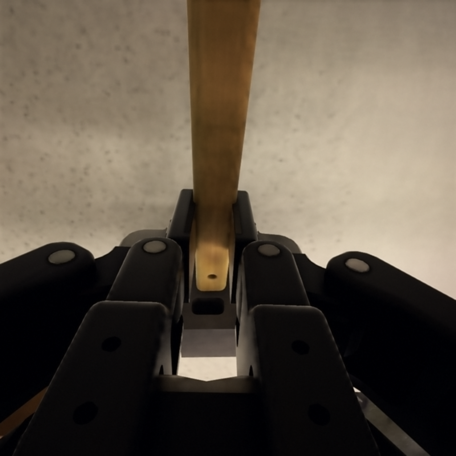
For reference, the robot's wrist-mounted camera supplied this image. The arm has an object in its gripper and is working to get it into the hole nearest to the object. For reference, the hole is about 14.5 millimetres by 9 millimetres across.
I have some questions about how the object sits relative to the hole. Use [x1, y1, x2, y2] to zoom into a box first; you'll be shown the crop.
[140, 220, 300, 380]
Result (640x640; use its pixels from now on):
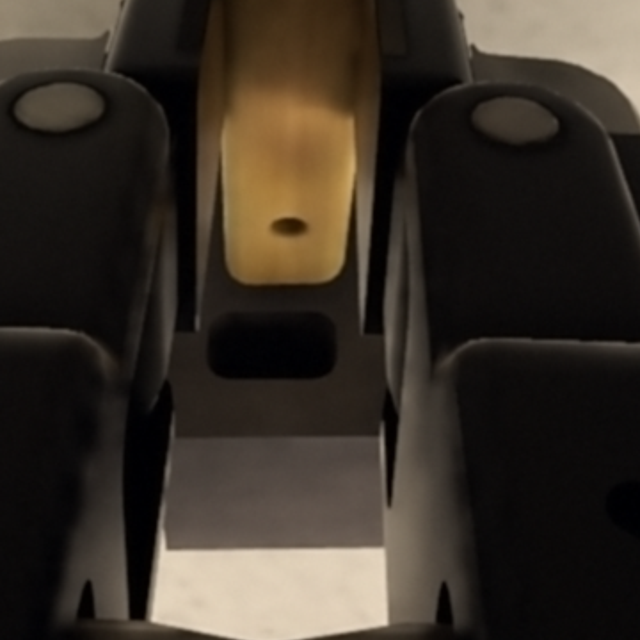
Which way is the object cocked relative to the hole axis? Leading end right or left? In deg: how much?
Left, 1°
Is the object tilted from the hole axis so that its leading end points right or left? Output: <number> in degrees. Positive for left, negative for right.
+1
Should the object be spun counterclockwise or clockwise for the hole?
Clockwise
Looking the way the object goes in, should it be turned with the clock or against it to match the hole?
With it
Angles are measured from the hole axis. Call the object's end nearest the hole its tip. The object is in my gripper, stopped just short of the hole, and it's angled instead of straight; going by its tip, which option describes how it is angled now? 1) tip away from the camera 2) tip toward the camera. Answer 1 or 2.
1
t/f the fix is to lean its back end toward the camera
false
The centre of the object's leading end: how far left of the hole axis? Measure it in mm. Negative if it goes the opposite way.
-1.3
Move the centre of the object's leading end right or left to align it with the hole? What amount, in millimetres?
Left, 1.3 mm
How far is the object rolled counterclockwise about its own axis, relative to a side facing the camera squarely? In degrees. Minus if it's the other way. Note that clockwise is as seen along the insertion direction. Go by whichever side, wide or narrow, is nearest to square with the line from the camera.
+4
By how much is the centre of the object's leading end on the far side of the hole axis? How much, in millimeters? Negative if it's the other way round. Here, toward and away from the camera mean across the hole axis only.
+7.0
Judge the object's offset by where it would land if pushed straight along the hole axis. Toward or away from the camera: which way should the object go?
Toward the camera
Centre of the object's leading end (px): [284, 261]
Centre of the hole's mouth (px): [272, 344]
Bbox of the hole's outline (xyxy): [206, 311, 337, 379]
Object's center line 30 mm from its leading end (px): [291, 95]
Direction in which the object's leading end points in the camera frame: [-0.06, 0.66, 0.75]
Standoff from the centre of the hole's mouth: 5.9 mm
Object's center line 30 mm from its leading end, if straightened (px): [287, 65]
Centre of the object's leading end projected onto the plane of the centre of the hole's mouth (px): [283, 293]
